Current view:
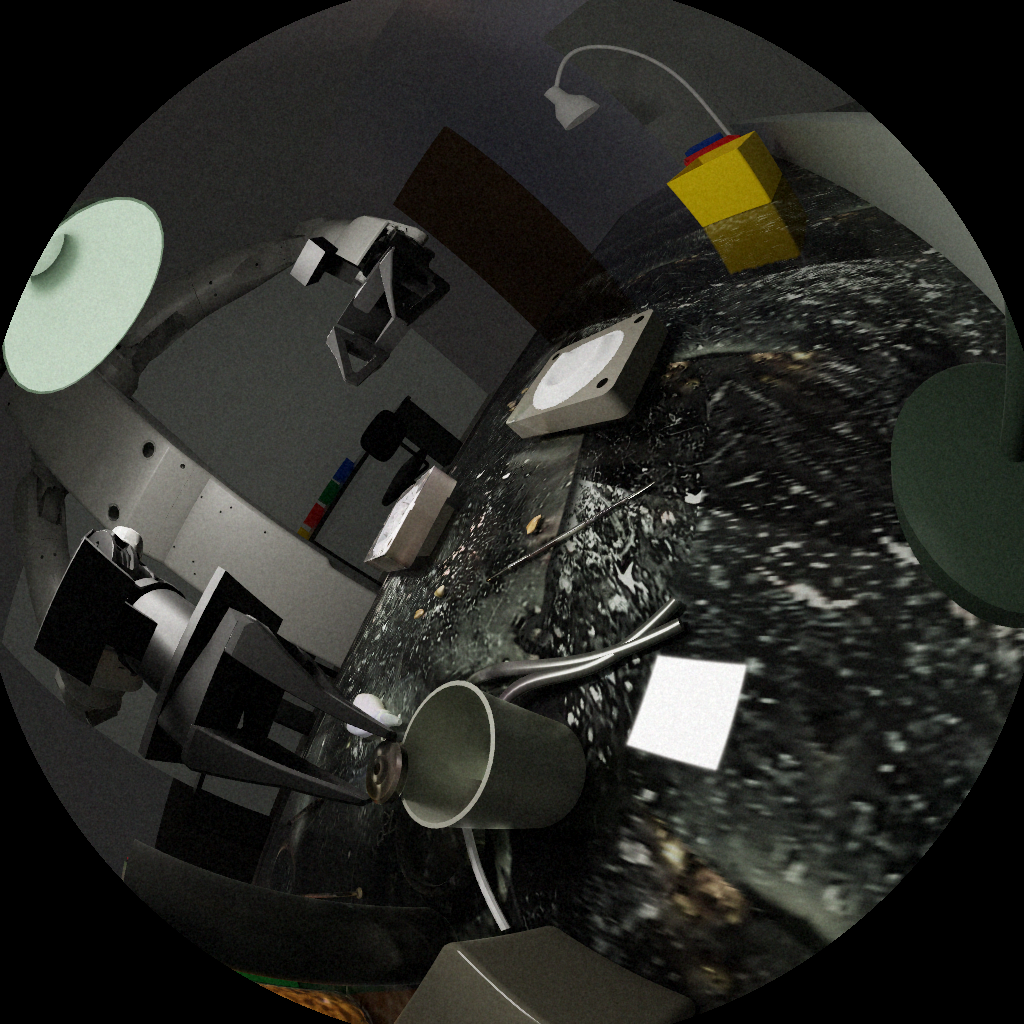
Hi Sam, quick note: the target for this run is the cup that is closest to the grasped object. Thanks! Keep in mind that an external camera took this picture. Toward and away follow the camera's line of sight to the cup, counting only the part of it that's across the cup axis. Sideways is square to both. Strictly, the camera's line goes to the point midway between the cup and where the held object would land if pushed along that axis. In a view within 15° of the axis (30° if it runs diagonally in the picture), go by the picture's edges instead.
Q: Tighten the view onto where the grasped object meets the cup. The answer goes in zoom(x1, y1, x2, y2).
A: zoom(310, 610, 570, 870)
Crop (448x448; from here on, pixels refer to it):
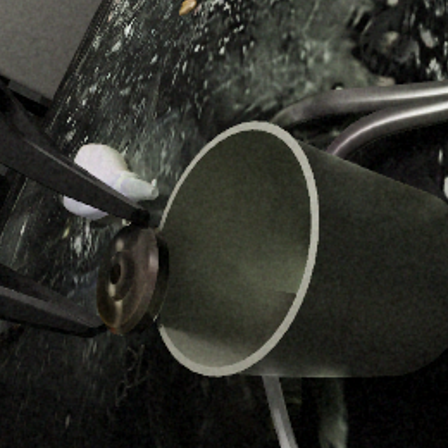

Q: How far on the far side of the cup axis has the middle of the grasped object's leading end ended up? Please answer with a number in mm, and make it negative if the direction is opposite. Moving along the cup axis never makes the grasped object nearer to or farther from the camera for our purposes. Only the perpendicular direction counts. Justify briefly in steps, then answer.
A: Leading end at (140, 280), cup at (222, 245)
Gap along the axis ≈ 0.5 mm
Pushed straight in, it lands at (142, 281)
Its miss has a component of 69.0 px farther from the camera
Scale that way ≈ 2.22 px/mm
Offset = 69.0 / 2.22 = 31.1 mm
Answer: 31.1

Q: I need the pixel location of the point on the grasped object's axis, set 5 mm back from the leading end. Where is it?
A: (122, 275)

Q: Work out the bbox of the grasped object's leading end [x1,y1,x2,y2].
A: [112, 225, 172, 337]

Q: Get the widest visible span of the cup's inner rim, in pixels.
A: 242 px

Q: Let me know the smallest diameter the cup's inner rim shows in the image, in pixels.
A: 148 px

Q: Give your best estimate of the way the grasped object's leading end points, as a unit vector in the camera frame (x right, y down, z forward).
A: [0.71, 0.55, 0.44]

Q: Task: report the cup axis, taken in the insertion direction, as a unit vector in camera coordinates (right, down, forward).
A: [0.70, 0.56, 0.45]
